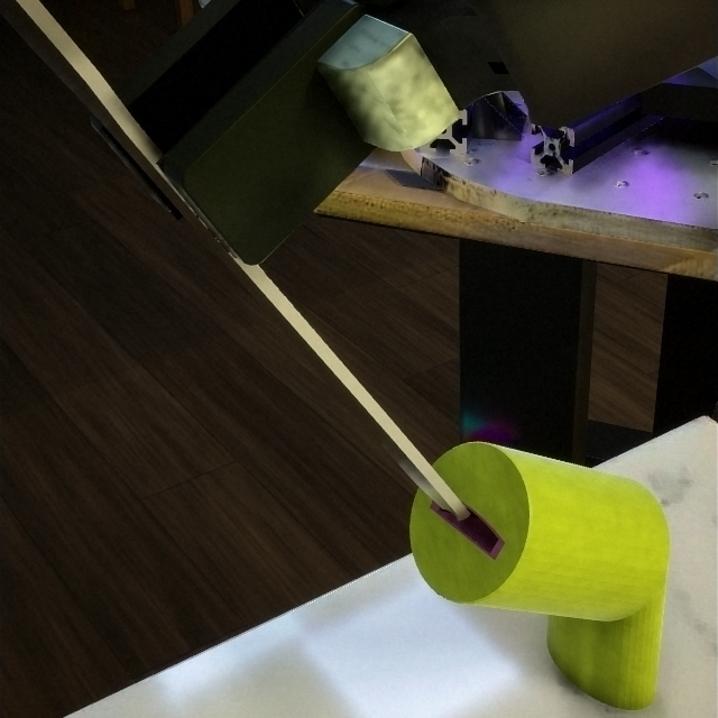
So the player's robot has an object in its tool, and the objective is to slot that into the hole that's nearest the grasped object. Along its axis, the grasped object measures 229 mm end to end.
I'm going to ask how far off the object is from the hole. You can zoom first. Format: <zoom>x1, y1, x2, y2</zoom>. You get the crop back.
<zoom>230, 300, 640, 710</zoom>
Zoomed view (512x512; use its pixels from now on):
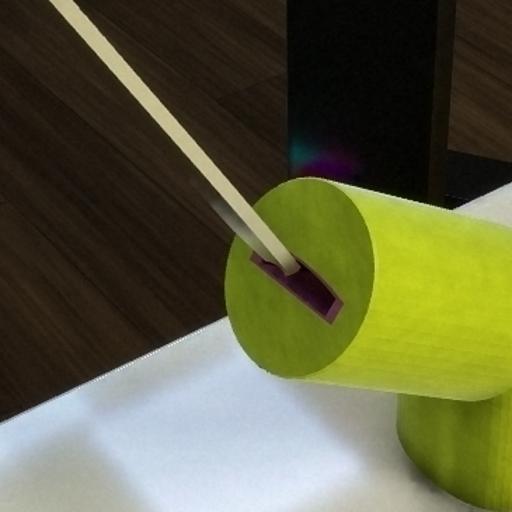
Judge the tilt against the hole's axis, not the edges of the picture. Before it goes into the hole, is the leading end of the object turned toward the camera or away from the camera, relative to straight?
away
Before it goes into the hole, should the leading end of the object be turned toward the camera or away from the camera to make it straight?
toward
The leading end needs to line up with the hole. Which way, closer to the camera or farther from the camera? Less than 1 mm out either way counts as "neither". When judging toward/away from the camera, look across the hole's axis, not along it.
neither
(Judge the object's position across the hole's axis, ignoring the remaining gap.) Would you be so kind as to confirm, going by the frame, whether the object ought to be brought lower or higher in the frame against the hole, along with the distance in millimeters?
Lower, 2 mm
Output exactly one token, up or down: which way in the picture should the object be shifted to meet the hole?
down
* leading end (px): (283, 264)
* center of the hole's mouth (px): (296, 276)
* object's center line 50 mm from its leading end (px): (140, 99)
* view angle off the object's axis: 39°
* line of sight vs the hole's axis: 42°
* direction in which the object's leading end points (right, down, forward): [0.46, 0.56, 0.69]
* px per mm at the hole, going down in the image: 6.0
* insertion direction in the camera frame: [0.72, 0.20, 0.66]
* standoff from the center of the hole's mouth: 4 mm
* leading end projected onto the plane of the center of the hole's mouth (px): (300, 267)
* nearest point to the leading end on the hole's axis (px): (279, 273)
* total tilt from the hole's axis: 25°
